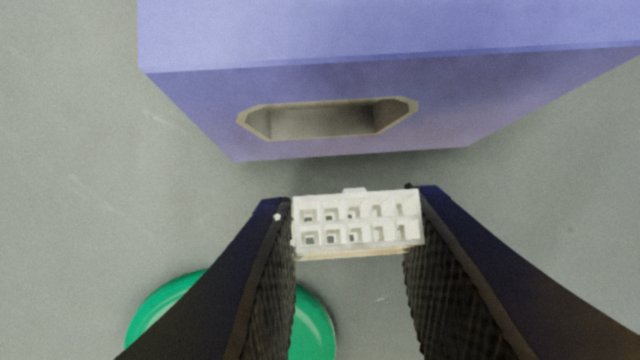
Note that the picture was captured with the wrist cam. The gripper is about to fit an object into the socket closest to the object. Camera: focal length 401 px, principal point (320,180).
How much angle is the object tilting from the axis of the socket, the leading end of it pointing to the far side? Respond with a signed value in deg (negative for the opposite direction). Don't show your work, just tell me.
5

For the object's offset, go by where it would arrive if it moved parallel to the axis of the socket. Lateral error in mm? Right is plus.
3.2 mm

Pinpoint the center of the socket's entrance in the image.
(326,122)

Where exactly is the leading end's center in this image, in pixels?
(348,197)

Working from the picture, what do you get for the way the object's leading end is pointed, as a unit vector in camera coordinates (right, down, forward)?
[-0.07, -0.98, 0.21]

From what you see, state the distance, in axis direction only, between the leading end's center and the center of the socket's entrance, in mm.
16.0 mm

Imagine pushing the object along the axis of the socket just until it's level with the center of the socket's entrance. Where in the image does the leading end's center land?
(341,120)
